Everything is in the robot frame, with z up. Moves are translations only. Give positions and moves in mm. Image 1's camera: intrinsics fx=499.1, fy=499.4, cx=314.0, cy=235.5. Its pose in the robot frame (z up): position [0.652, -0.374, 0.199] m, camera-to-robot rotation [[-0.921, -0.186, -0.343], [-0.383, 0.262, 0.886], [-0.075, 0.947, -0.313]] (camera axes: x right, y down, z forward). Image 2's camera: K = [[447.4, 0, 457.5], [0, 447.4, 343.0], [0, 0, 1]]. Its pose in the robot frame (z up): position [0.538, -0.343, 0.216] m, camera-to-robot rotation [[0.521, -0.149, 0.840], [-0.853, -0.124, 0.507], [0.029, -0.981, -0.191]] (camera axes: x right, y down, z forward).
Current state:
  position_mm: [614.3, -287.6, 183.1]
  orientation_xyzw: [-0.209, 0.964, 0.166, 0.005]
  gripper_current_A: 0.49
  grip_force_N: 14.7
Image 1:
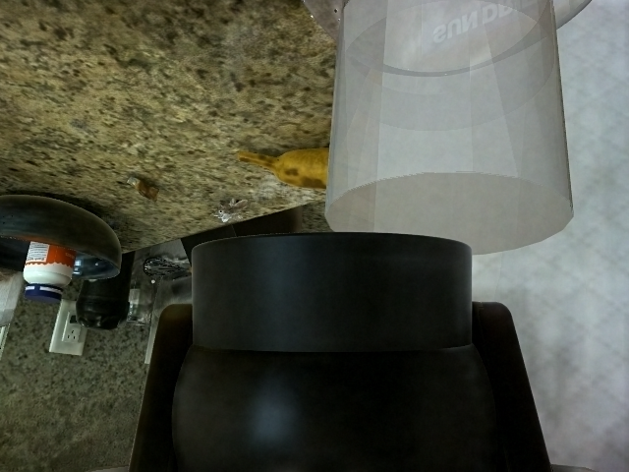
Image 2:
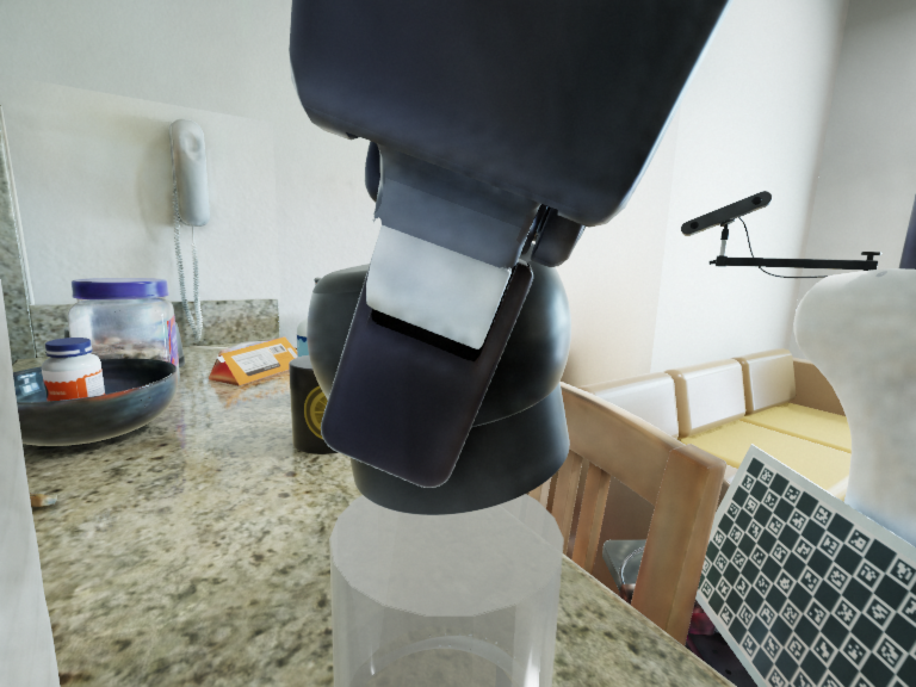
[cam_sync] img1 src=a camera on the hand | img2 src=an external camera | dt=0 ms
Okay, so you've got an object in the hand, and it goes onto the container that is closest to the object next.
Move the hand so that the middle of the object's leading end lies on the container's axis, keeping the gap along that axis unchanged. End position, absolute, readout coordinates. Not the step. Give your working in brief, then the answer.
Now at [614.3, -287.6, 183.1]
Move by [-17.7, -8.2, 0.0]
x: 614.3 - 17.7 = 596.6
y: -287.6 - 8.2 = -295.8
z: 183.1 + 0.0 = 183.1
So: [596.6, -295.8, 183.1]
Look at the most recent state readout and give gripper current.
0.49 A
